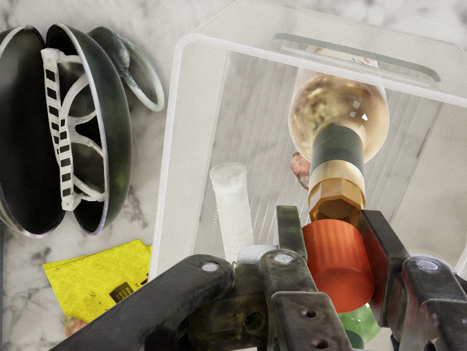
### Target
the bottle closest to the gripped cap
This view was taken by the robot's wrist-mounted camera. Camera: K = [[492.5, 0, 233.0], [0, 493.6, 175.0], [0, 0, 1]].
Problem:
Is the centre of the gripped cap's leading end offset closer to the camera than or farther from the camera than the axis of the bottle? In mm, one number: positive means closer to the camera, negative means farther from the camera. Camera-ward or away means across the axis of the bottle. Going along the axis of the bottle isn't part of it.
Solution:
-4.0
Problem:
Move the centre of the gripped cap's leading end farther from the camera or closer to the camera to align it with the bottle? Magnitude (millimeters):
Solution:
4.0 mm closer
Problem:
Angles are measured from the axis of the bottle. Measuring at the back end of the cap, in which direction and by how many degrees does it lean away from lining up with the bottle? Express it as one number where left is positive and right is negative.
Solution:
-9°
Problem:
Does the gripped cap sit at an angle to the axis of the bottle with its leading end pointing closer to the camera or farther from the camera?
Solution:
closer
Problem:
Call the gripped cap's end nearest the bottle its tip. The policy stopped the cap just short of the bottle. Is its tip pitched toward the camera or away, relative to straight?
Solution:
Its tip is pitched toward the camera.
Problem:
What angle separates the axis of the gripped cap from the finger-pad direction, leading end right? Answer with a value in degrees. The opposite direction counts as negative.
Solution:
-1
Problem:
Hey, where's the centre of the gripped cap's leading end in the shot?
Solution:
(327, 243)
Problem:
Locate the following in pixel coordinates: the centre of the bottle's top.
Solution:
(336, 218)
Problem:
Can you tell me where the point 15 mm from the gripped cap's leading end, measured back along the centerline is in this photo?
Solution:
(333, 279)
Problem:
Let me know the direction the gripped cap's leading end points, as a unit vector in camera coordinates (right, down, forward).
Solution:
[0.02, -0.62, 0.78]
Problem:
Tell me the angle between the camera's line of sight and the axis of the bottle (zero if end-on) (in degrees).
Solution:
33
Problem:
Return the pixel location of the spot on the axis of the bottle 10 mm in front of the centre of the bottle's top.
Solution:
(336, 235)
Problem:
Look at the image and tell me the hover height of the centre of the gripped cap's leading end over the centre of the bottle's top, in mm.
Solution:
9.3
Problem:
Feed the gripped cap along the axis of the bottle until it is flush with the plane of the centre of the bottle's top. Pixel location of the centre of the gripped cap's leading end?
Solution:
(328, 227)
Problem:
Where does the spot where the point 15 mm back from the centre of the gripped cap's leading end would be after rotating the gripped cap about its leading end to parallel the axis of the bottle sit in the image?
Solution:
(326, 272)
